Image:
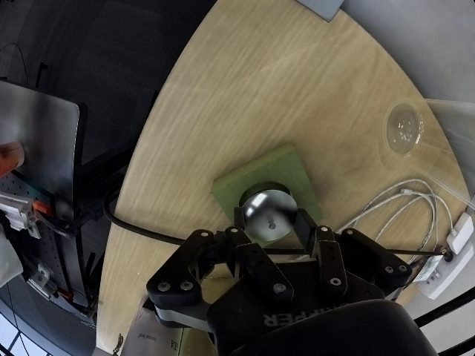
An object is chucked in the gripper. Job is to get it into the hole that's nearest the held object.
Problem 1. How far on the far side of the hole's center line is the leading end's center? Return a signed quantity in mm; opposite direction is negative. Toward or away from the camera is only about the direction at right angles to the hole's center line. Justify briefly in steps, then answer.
Leading end at (268, 212), hole at (266, 207)
Gap along the axis ≈ 18.3 mm
Pushed straight in, it lands at (265, 203)
Its miss has a component of 4.3 px towards the camera
Scale that way ≈ 0.89 px/mm
Offset = 4.3 / 0.89 = 4.8 mm
=> -4.8

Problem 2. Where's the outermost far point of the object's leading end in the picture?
(273, 232)

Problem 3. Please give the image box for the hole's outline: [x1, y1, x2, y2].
[238, 180, 294, 230]

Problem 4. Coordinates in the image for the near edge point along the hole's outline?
(259, 182)

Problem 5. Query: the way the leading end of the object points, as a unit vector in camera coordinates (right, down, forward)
[-0.02, -0.34, 0.94]

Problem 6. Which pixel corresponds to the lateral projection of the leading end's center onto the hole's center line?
(269, 217)
